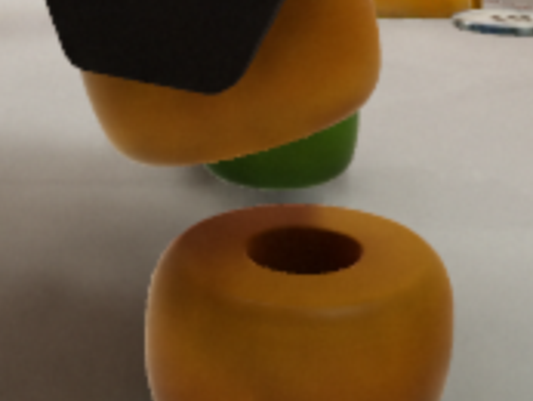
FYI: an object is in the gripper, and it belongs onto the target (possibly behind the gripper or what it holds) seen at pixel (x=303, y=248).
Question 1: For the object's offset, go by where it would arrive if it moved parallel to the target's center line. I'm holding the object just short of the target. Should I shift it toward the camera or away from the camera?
I should shift it toward the camera.
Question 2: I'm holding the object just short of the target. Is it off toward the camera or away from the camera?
It's off away from the camera.
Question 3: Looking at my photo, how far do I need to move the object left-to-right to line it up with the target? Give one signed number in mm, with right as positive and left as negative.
+5.3 mm
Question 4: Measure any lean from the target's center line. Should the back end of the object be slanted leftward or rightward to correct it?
It should be slanted rightward.
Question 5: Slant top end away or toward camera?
toward
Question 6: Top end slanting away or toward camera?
away
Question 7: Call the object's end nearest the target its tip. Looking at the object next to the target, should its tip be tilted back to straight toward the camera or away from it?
Its tip should be tilted back away from the camera.
